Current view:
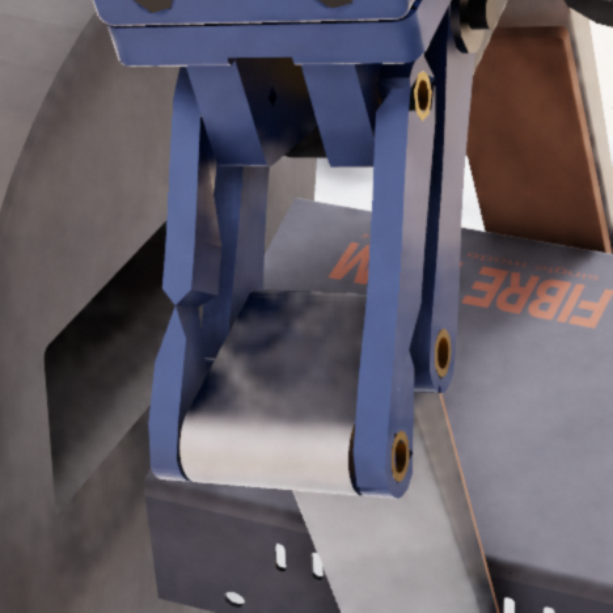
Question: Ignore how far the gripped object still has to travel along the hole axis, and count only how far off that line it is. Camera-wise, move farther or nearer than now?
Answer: Nearer
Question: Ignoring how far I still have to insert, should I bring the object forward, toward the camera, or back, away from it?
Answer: I should bring it forward.
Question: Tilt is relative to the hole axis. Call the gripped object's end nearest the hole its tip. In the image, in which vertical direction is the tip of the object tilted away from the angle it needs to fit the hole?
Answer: Down
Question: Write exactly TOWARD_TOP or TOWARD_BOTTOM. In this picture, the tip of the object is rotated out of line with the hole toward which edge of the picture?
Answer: TOWARD_BOTTOM
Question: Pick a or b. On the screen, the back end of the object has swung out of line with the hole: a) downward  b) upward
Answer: b
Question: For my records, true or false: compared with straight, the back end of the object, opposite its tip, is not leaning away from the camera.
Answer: False
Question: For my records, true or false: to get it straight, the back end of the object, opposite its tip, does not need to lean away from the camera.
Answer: True
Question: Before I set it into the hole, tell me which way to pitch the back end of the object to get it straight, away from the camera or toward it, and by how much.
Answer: Toward the camera by 4°
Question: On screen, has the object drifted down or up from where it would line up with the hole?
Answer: Down
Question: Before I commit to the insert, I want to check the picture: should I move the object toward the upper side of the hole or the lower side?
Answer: Move it toward the upper side in the picture.
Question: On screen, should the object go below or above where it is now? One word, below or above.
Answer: above
